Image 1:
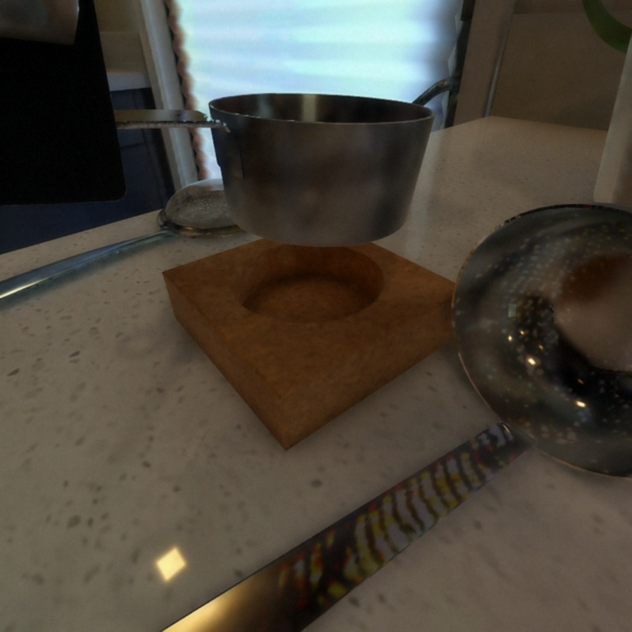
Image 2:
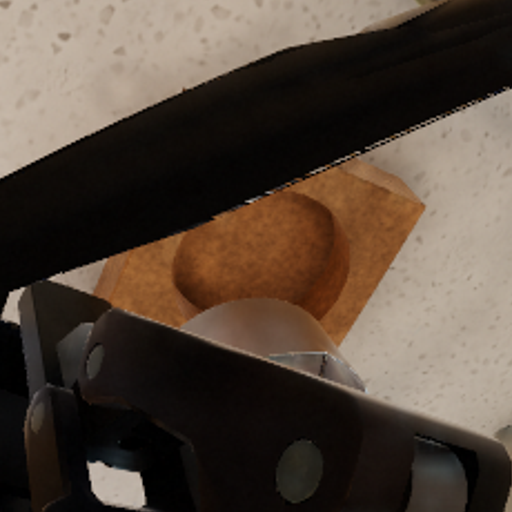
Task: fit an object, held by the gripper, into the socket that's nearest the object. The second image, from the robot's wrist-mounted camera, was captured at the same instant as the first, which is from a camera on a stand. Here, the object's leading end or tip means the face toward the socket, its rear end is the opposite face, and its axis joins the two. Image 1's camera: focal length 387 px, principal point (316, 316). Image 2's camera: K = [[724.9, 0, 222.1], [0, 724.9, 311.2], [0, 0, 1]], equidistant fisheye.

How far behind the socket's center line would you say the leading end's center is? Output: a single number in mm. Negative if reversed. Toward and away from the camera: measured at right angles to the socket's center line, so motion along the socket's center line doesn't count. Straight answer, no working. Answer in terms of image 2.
6.7

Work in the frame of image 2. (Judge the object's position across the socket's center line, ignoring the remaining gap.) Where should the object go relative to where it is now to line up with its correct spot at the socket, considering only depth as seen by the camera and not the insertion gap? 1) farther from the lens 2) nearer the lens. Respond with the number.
2

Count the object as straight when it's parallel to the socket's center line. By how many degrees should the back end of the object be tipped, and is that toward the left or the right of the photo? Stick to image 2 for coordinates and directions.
3°, toward the left.

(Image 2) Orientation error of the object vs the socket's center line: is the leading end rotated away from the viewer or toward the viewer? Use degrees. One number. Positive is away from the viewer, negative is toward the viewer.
-2

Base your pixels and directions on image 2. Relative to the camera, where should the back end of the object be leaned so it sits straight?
Toward the camera
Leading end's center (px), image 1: (317, 211)
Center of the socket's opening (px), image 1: (307, 276)
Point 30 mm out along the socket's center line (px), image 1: (304, 198)
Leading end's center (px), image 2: (241, 371)
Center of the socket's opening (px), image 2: (262, 273)
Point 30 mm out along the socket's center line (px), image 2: (286, 329)
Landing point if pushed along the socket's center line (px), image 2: (221, 307)
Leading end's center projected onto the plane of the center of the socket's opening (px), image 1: (319, 301)
